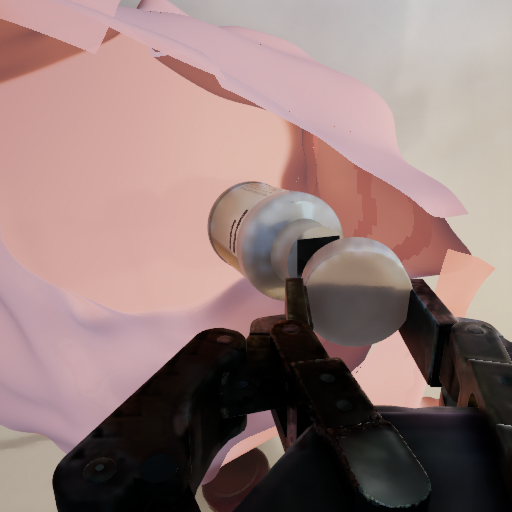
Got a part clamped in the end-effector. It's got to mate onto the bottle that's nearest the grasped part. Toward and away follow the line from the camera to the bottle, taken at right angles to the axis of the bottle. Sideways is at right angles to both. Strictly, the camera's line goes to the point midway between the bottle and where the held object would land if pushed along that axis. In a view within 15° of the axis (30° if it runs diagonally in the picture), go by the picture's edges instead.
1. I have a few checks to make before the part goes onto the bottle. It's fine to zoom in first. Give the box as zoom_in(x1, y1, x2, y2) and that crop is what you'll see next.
zoom_in(260, 190, 450, 380)
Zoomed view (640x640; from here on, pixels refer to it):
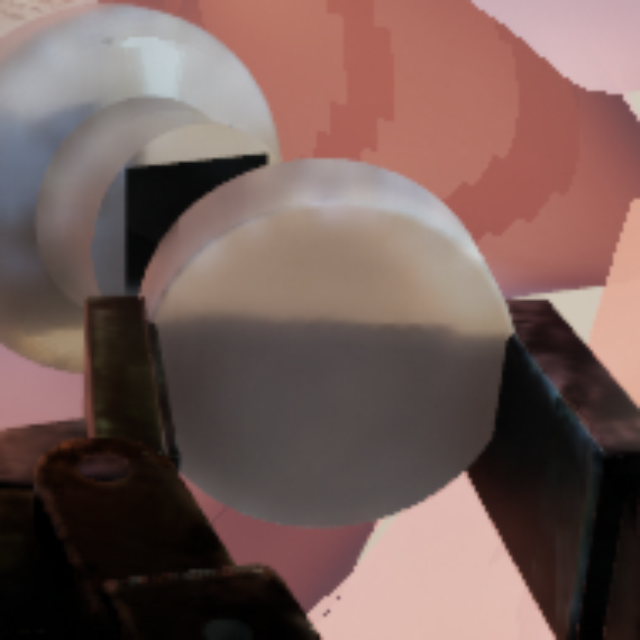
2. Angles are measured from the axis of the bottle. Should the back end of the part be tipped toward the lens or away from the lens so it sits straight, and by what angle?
Away from the lens, 19°
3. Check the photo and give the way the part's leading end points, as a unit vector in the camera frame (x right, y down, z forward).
[0.08, -0.39, 0.92]
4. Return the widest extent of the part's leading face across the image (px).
354 px
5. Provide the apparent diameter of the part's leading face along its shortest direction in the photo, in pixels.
308 px
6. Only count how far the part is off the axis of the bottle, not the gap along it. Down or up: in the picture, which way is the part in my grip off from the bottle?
down
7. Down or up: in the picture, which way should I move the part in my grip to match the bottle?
up
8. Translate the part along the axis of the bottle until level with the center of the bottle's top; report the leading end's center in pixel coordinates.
[172, 248]
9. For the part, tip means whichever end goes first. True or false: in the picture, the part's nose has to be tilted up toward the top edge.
False
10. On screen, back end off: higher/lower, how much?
Lower, 20°
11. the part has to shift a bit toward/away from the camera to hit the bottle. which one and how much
away, 2.7 mm
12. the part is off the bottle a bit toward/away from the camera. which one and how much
toward, 2.7 mm
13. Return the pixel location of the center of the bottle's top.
[197, 237]
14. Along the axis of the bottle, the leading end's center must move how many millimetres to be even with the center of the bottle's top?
32.6 mm
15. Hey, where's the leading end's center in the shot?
[311, 321]
